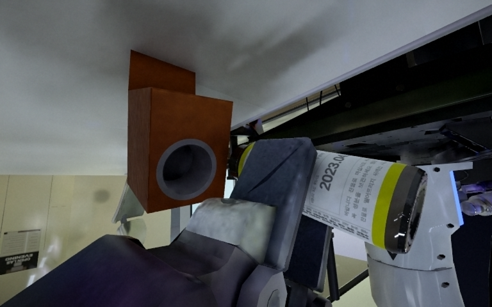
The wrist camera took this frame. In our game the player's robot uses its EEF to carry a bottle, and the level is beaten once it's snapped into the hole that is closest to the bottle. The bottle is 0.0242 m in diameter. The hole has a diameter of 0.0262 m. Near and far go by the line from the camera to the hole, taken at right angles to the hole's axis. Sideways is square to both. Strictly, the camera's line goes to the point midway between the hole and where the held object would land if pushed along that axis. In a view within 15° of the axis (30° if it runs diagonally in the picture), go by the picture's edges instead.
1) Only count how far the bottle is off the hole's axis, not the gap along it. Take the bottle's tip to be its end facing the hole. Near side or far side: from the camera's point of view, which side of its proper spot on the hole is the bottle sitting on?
Far side
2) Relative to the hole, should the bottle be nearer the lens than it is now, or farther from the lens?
Nearer
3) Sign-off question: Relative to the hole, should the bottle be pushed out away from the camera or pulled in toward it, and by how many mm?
In toward the camera, 17 mm
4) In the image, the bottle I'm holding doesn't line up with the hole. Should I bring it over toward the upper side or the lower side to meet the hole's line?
lower
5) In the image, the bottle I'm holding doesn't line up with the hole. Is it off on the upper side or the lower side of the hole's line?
upper
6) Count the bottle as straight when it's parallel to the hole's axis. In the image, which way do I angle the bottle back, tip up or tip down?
Tip up
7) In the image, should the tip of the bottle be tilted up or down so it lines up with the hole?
up
